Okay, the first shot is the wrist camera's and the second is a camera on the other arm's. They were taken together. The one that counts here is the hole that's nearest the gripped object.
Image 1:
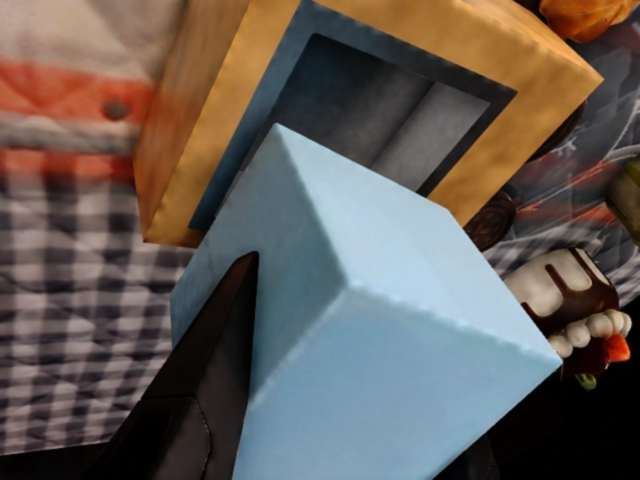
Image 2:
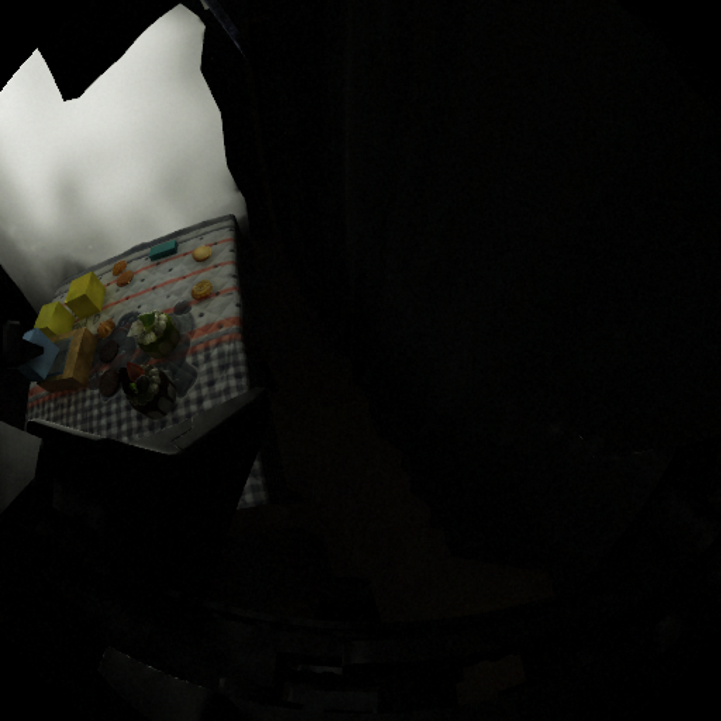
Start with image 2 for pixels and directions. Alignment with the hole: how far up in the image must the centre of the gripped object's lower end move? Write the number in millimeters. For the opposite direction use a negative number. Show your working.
Leading end at x=45, y=366, hole at x=56, y=357
Gap along the axis ≈ 15.2 mm
Pushed straight in, it lands at x=51, y=370
Its miss has a component of 13.4 px down in the image
Scale that way ≈ 0.56 px/mm
Offset = 13.4 / 0.56 = 23.9 mm
So: 23.9
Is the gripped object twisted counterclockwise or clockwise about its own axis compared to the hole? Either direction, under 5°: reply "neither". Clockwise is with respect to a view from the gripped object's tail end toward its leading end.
Clockwise
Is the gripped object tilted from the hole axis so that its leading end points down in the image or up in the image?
Down
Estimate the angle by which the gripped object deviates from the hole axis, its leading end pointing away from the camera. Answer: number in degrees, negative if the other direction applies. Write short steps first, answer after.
If it were straight, the gripped object would be seen about 59° from end-on
It's seen about 72° from end-on
Its tail end leans 72 - 59 = 13° away from the camera, so its leading end points toward the camera
So: -13
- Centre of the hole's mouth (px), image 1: x=351, y=160
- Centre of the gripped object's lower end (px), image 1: x=310, y=250
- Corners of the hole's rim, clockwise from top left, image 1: x=313, y=30, x=490, y=103, x=375, y=242, x=212, y=217
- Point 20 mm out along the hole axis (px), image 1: x=376, y=209
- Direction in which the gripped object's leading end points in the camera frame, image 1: [-0.25, -0.59, 0.77]
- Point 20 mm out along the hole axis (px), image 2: x=49, y=351
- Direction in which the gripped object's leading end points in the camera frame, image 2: [0.14, 0.58, 0.80]
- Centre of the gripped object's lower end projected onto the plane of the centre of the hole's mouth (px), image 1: x=296, y=213
